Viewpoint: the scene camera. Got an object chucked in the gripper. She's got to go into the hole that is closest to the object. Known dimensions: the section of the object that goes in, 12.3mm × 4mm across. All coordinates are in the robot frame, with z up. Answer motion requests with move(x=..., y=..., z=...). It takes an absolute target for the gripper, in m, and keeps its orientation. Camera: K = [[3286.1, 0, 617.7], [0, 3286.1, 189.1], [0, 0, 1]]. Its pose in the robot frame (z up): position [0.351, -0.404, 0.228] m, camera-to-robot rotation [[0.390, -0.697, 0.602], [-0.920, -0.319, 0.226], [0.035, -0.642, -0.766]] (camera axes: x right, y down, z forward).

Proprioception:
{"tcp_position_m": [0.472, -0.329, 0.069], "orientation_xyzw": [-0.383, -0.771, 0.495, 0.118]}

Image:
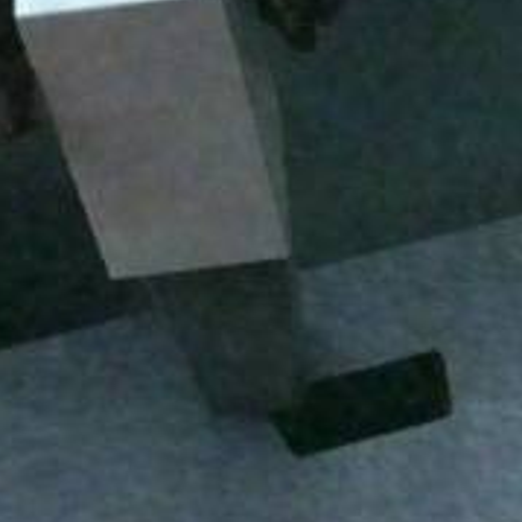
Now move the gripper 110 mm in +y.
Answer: move(x=0.472, y=-0.219, z=0.069)
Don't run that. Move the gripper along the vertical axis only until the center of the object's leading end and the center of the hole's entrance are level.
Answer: move(x=0.472, y=-0.329, z=0.067)
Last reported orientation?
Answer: [-0.383, -0.771, 0.495, 0.118]
